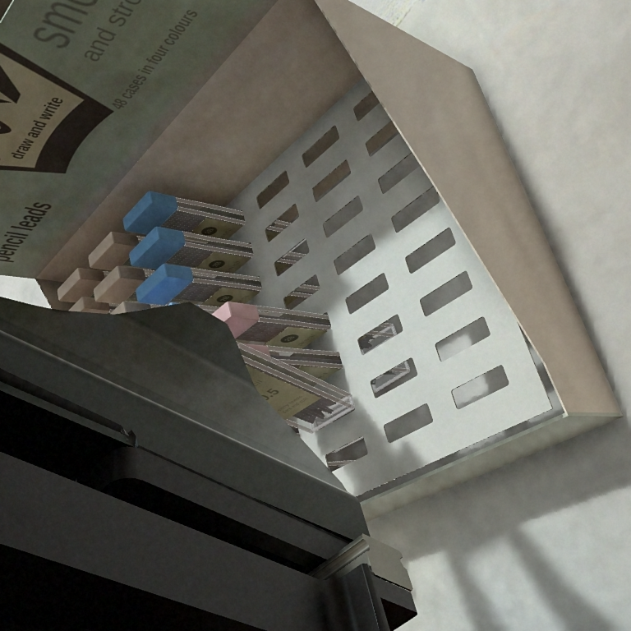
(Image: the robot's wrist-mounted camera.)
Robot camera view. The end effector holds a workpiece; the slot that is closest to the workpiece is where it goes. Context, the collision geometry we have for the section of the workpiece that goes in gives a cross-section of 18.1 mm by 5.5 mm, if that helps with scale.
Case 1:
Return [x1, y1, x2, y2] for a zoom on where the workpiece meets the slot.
[210, 330, 410, 530]
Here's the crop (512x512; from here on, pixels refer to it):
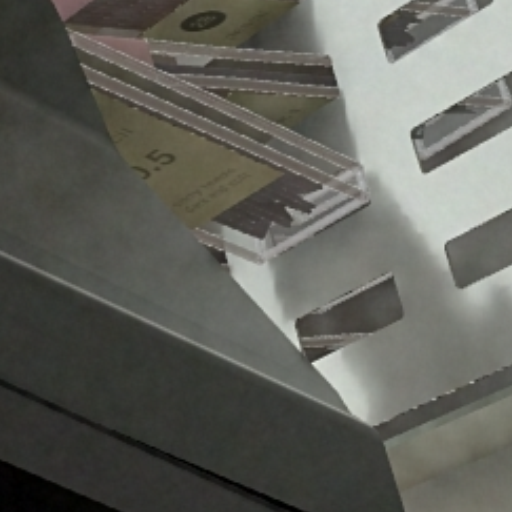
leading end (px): (312, 215)
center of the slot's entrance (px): (317, 208)
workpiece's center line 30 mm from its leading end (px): (141, 143)
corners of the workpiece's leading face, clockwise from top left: (252, 228), (364, 161), (375, 201), (260, 268)
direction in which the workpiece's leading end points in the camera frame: [0.64, 0.35, 0.68]
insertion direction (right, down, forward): [0.72, 0.10, 0.69]
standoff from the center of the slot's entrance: 3.2 mm
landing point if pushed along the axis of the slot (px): (330, 215)
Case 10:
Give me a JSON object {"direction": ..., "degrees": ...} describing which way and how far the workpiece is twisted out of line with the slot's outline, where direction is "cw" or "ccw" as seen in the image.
{"direction": "ccw", "degrees": 6.4}
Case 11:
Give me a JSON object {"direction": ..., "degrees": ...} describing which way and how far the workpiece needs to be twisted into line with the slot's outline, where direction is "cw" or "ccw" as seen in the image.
{"direction": "cw", "degrees": 6.4}
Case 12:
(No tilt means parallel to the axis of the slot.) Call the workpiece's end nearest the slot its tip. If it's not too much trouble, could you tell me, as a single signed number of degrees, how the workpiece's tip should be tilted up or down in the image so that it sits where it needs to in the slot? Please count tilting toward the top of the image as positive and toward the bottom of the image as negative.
+14.7°
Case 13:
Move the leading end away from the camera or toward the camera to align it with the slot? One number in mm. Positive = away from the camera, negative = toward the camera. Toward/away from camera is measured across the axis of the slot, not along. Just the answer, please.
2.3
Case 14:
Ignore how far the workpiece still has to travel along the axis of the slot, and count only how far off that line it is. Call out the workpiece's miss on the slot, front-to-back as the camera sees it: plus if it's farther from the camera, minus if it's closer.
-2.3 mm
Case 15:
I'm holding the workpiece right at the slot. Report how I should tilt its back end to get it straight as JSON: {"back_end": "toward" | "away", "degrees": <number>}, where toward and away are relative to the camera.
{"back_end": "away", "degrees": 4.4}
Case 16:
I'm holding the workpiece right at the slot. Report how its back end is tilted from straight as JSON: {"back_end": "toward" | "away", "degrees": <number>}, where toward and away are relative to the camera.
{"back_end": "toward", "degrees": 4.4}
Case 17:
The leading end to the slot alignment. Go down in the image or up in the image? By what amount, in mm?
up, 0.8 mm
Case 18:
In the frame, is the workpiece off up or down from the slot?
down
